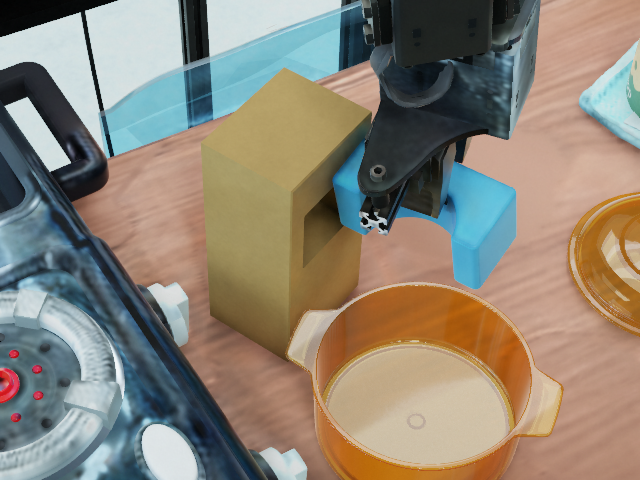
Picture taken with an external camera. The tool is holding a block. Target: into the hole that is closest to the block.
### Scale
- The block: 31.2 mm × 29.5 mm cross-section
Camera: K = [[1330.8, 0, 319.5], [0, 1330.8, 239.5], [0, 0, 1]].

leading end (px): (356, 174)
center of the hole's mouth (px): (328, 217)
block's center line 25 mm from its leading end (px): (409, 199)
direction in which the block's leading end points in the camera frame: [-0.82, -0.41, 0.41]
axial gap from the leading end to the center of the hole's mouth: 2 mm
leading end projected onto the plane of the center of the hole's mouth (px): (351, 171)

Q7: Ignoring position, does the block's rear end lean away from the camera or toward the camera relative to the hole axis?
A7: toward

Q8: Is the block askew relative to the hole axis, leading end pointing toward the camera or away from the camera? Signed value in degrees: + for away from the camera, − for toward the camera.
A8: 3

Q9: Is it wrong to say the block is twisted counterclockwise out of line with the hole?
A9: No

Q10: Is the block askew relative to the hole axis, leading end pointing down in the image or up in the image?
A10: down

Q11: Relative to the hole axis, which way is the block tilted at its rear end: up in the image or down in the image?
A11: up
